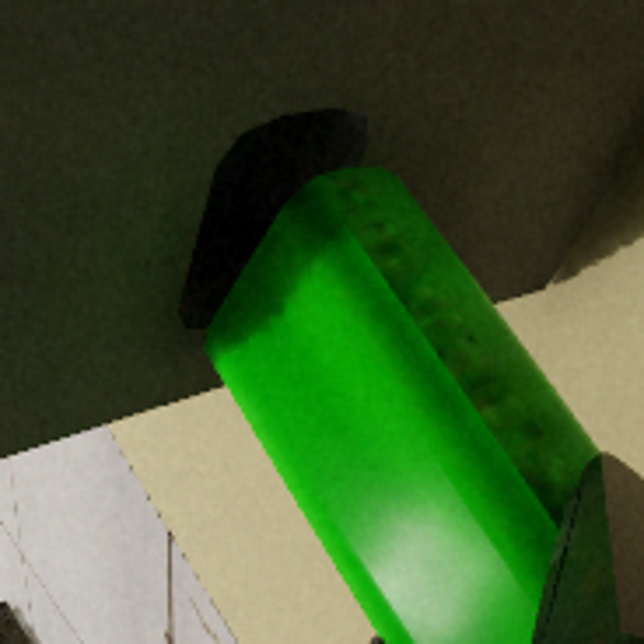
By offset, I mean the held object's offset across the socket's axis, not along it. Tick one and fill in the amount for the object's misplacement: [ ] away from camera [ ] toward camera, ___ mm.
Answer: Away from camera, 2.2 mm
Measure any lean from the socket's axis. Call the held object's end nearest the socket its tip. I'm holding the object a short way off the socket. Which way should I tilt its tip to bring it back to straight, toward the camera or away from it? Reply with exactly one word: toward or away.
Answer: away
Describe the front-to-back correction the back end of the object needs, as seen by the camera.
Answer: Leaning toward the camera
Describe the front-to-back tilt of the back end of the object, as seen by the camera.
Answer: Leaning away from the camera
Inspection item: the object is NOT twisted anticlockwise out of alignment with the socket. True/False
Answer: True
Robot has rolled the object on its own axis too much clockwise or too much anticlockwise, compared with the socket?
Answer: clockwise
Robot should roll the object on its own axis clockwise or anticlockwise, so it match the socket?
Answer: anticlockwise
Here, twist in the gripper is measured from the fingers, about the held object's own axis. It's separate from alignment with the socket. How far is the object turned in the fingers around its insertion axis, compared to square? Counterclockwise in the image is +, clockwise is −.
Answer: 11°
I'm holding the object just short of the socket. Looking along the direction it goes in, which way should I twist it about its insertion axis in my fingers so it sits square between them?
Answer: Clockwise
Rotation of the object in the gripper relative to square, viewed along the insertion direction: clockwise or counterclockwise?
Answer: Counterclockwise
